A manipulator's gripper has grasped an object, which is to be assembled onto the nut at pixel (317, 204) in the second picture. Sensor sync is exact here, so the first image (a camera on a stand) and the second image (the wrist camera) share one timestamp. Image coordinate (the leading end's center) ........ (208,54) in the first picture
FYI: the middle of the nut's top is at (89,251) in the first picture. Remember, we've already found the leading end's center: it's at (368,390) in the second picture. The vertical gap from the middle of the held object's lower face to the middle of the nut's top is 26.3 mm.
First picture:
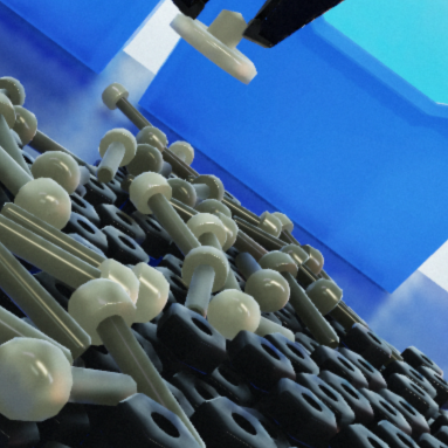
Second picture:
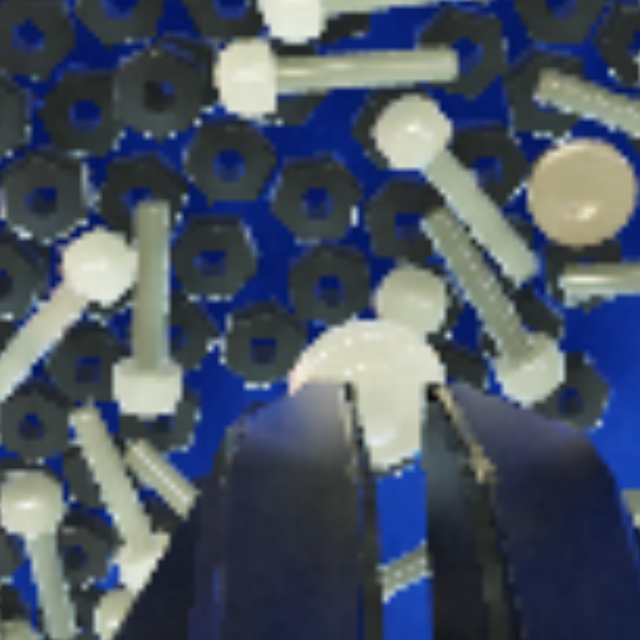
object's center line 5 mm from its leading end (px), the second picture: (372,422)
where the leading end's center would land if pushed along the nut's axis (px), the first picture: (74,227)
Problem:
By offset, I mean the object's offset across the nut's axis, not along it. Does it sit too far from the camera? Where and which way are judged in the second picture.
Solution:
Yes.
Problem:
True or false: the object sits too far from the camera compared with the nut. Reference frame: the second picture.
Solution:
True
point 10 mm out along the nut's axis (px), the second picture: (322,247)
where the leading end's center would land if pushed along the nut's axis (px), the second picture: (347,252)
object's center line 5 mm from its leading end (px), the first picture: (236,19)
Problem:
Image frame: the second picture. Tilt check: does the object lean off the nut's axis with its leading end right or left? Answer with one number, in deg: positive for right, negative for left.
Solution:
0
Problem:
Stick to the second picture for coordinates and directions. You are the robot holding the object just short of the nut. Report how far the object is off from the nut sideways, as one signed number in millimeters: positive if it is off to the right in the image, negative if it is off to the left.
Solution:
+2.1 mm
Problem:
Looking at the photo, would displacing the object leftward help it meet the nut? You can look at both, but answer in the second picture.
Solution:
Yes
